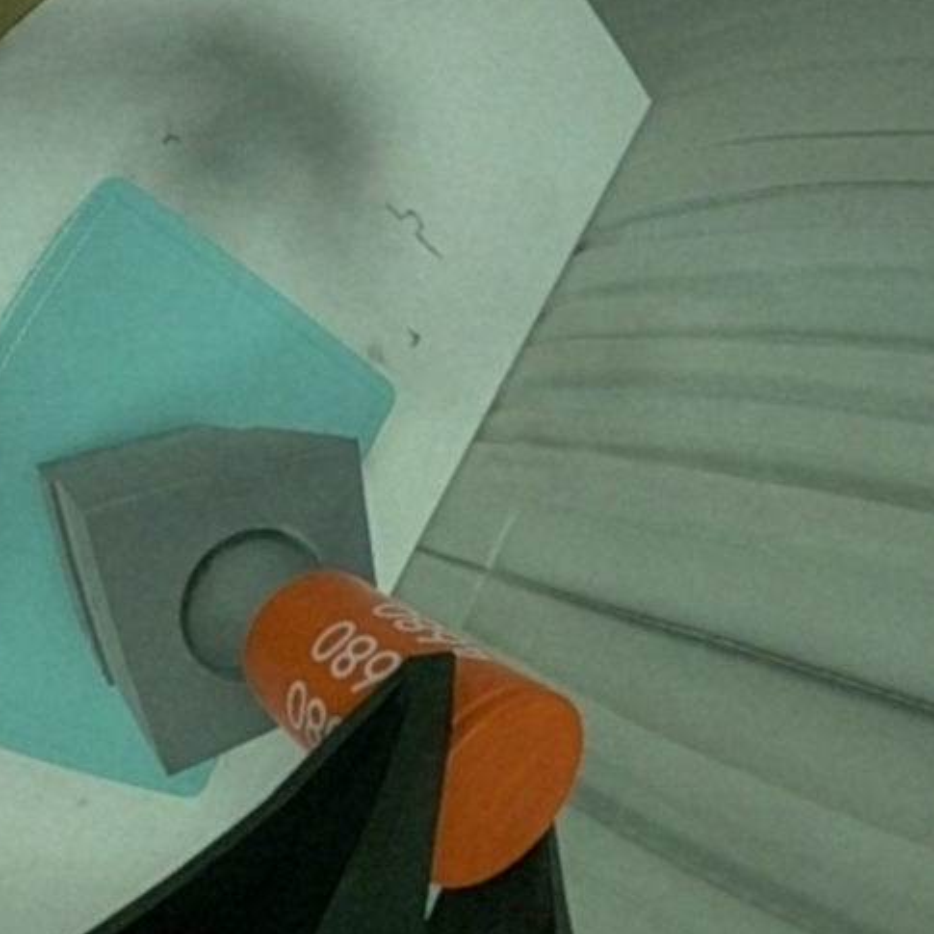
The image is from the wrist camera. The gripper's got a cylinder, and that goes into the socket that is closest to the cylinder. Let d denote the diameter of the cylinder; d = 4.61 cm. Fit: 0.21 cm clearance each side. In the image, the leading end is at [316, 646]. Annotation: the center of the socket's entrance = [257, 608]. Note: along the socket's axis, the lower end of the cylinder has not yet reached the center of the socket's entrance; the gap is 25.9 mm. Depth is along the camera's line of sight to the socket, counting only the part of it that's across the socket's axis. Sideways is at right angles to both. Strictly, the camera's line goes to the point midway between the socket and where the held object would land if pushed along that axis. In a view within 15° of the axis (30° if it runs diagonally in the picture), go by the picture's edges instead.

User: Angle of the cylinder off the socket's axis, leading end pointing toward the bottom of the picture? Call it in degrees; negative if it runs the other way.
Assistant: -4
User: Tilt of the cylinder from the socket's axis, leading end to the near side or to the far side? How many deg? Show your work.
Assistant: Leading end at [316, 646]
50 mm back along its center line: [418, 729]
If it were straight, that would be at [427, 718]
The difference has a component of 0.7 px to the near side
At about 2.9 px/mm, that's 0.7 / 2.9 = 0.2 mm
Its rear end leans asin(0.2 / 50) = 0° that way
So: 0°
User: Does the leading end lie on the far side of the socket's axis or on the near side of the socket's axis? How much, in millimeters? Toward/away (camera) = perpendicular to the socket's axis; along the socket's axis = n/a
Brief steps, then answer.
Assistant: Leading end at [316, 646], socket at [257, 608]
Gap along the axis ≈ 25.9 mm
Pushed straight in, it lands at [276, 619]
Its miss has a component of 21.9 px to the far side
Scale that way ≈ 2.69 px/mm
Offset = 21.9 / 2.69 = 8.1 mm
So: Far side, 8.1 mm
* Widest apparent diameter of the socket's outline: 160 px
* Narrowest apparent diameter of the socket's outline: 139 px
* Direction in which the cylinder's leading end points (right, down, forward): [-0.60, -0.25, 0.76]
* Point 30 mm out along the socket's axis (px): [303, 640]
